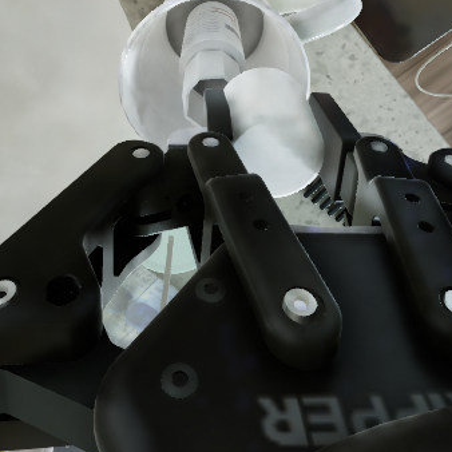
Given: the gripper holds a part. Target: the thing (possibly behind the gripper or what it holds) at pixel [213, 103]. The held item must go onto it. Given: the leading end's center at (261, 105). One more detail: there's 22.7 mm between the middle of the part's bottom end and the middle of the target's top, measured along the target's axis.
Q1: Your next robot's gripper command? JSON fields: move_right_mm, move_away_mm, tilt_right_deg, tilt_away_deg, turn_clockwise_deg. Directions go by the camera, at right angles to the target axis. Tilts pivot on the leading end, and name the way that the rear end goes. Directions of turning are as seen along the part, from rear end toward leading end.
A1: {"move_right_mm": -19.5, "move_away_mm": 7.8, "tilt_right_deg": -1, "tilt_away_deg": -3, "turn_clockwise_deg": 0}
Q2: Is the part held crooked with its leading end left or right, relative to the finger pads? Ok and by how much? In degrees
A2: 1 degree right
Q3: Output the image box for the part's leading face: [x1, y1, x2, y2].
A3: [217, 66, 304, 142]
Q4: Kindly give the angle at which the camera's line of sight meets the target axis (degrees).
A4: 26
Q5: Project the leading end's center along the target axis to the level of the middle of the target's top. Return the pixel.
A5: (255, 82)
